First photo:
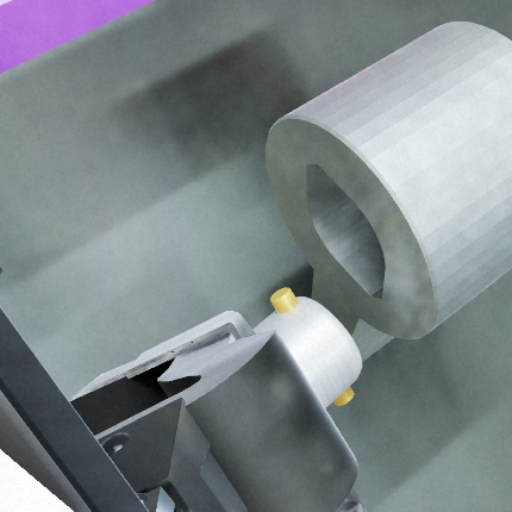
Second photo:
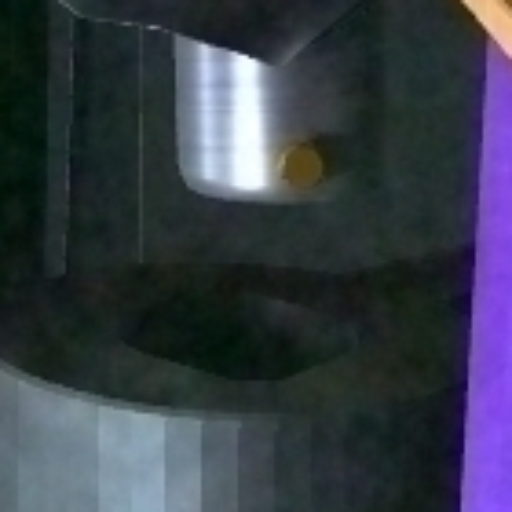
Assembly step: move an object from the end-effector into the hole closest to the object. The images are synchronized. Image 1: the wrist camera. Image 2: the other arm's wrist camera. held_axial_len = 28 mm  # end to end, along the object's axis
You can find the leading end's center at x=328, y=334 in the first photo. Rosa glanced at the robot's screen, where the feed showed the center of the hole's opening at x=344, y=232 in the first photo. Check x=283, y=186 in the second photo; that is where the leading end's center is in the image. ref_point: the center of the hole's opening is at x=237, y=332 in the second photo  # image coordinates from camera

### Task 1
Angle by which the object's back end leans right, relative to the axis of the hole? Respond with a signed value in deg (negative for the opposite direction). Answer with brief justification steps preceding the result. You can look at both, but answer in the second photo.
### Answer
Leading end at x=283, y=186
10 mm back along its center line: x=281, y=79
If it were straight, that would be at x=286, y=80
The difference has a component of 5.2 px left
At about 10.84 px/mm, that's 5.2 / 10.84 = 0.5 mm
Its back end leans asin(0.5 / 10) = 3° that way, so its leading end points right
Answer: -3
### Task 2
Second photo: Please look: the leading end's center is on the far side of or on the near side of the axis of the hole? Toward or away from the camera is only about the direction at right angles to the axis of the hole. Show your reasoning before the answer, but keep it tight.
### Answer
The second photo: leading end at x=283, y=186, hole at x=237, y=332
The first photo: leading end at x=328, y=334, hole at x=344, y=232
Let g be the gap along the axis, d the offset away from the second photo's camera, and s the offset to the right in the second photo
s ≈ 3.9 mm
In the second photo it looks 13.9 mm out along the axis: 0.96 g + 0.29 d = 13.9
In the first photo it looks 14.0 mm across the axis (down is positive): 0.88 d - 0.47 s = 14.0
Solving: g = 9.0 mm, d = 18.0 mm
Answer: Far side
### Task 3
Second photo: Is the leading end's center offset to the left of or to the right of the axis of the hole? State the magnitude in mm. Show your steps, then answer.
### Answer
Leading end at x=283, y=186, hole at x=237, y=332
Gap along the axis ≈ 9.1 mm
Pushed straight in, it lands at x=280, y=279
Its miss has a component of 42.3 px right
Scale that way ≈ 10.87 px/mm
Offset = 42.3 / 10.87 = 3.9 mm
Answer: Right, 3.9 mm
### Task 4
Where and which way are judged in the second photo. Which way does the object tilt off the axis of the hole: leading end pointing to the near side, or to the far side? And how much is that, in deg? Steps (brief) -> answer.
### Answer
If it were straight, the object would be seen about 76° from end-on
It's seen about 80° from end-on
Its back end leans 80 - 76 = 4° to the far side, so its leading end points to the near side
Answer: Near side, 4°
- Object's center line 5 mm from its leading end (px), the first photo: x=309, y=351
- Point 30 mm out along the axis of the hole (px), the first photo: x=207, y=325
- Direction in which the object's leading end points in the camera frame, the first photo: [0.68, -0.57, 0.46]
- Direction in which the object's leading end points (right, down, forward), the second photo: [-0.03, 0.93, 0.36]
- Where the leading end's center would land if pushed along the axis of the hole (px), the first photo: x=364, y=307
